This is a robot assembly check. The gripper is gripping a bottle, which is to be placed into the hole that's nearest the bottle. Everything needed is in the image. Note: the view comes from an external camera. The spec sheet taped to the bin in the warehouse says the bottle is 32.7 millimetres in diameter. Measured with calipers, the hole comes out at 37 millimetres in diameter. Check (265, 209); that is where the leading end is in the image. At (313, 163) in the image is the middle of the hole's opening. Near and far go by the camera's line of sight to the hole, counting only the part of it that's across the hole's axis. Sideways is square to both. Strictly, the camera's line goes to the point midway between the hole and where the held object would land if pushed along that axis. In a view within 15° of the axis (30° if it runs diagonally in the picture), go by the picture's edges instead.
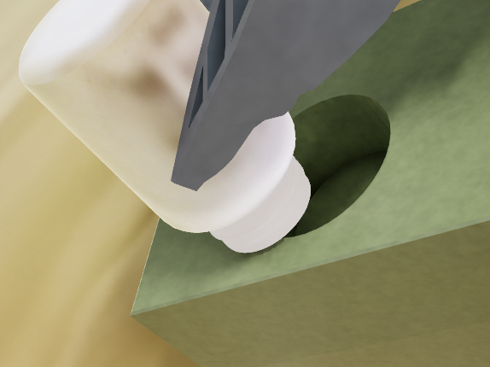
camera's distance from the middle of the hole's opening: 17.8 cm
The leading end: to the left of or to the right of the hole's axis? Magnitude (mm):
left, 13.8 mm
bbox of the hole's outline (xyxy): [242, 94, 390, 237]
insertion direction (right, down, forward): [0.59, 0.57, 0.57]
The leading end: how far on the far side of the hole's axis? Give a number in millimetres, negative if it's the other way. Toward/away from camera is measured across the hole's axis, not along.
-0.8
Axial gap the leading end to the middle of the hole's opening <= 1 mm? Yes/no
yes
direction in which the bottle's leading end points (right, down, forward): [0.54, 0.62, 0.57]
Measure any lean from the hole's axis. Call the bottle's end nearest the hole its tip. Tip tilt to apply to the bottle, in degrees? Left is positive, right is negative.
-3°
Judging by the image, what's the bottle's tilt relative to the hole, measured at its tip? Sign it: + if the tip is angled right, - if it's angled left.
-3°
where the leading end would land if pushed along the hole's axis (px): (267, 211)
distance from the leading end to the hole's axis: 13.8 mm
